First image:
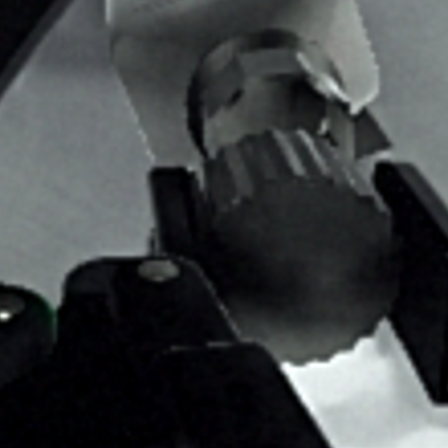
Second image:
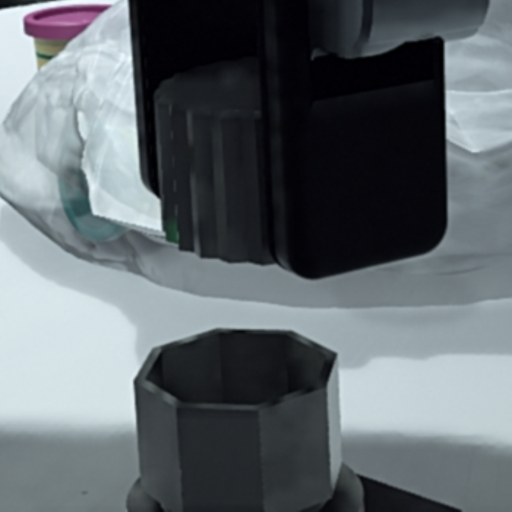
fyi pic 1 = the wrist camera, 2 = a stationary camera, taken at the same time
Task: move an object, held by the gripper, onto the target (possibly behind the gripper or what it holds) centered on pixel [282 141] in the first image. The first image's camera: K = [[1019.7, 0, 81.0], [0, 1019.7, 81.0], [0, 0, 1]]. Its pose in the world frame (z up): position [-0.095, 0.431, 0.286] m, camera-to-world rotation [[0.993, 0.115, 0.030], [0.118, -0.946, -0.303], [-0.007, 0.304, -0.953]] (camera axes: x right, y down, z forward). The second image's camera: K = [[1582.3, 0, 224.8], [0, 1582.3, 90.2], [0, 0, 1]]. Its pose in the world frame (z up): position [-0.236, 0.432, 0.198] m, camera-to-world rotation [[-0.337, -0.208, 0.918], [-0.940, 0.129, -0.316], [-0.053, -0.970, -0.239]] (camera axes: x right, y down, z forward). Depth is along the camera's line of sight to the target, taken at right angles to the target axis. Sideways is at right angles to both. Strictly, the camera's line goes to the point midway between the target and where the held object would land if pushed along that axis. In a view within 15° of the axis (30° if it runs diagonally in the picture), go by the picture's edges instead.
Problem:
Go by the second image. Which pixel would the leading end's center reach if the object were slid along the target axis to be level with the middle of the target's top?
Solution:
(296, 366)

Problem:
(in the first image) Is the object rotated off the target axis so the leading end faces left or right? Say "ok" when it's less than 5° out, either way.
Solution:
ok

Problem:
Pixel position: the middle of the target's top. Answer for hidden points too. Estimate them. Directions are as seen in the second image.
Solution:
(237, 366)

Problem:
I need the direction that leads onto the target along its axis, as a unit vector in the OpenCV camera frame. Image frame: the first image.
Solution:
[0.01, -0.30, 0.95]

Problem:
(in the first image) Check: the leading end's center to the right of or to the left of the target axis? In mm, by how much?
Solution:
left, 6.9 mm

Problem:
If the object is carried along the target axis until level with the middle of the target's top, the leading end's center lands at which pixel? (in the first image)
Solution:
(255, 173)

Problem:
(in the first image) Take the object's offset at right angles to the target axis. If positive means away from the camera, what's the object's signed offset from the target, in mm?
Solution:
+3.9 mm

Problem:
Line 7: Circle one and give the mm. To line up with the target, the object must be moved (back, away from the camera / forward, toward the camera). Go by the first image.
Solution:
Forward, toward the camera, 3.9 mm

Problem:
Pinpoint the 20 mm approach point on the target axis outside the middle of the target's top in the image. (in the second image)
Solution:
(229, 223)

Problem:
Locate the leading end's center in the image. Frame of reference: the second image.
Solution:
(289, 222)

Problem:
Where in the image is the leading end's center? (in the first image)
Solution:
(274, 221)

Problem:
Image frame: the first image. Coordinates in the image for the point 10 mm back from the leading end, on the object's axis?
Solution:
(286, 248)

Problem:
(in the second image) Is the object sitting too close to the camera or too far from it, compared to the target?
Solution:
Too close

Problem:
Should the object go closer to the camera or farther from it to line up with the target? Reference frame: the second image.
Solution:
Farther

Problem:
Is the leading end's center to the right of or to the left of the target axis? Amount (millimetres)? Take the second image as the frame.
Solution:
right, 7.8 mm

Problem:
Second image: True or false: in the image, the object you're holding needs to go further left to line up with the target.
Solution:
True
